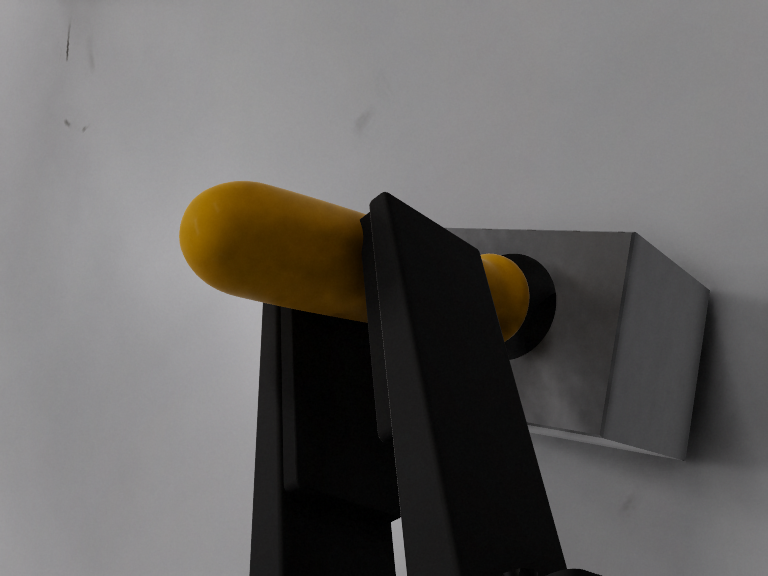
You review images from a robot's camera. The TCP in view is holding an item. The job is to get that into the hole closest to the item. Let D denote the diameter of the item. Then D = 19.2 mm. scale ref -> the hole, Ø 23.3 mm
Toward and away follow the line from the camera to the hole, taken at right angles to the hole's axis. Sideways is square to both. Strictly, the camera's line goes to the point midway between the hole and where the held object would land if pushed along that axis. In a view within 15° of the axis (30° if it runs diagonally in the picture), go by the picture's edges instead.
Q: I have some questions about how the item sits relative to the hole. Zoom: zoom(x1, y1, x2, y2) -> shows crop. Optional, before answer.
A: zoom(180, 20, 590, 430)
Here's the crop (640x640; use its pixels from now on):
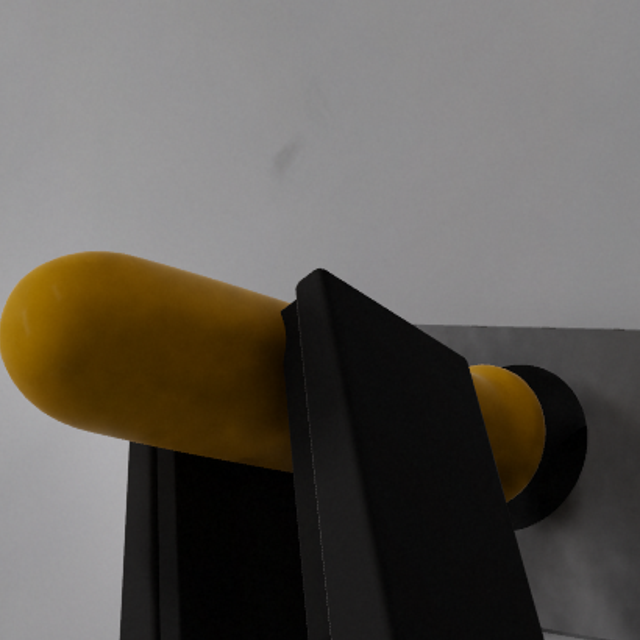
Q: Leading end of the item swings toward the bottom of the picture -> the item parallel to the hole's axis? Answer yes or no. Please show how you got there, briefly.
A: Leading end at (487, 439)
50 mm back along its center line: (221, 372)
If it were straight, that would be at (251, 330)
The difference has a component of 51.1 px toward the bottom of the picture
At about 9.48 px/mm, that's 51.1 / 9.48 = 5.4 mm
Its rear end leans asin(5.4 / 50) = 6° that way, so its leading end points toward the top of the picture
Answer: yes
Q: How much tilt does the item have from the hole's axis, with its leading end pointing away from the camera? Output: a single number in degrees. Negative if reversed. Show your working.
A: If it were straight, the item would be seen about 33° from end-on
It's seen about 35° from end-on
Its rear end leans 35 - 33 = 2° further from the camera, so its leading end points nearer to the camera
Answer: -2
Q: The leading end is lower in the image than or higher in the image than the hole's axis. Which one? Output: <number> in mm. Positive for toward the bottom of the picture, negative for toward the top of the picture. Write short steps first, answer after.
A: Leading end at (487, 439), hole at (508, 447)
Gap along the axis ≈ 5.3 mm
Pushed straight in, it lands at (507, 448)
Its miss has a component of 1.8 px toward the bottom of the picture
Scale that way ≈ 7.36 px/mm
Offset = 1.8 / 7.36 = 0.2 mm
Answer: 0.2
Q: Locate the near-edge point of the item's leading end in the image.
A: (543, 465)
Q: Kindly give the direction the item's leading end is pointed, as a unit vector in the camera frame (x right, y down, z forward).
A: [0.66, 0.15, 0.74]
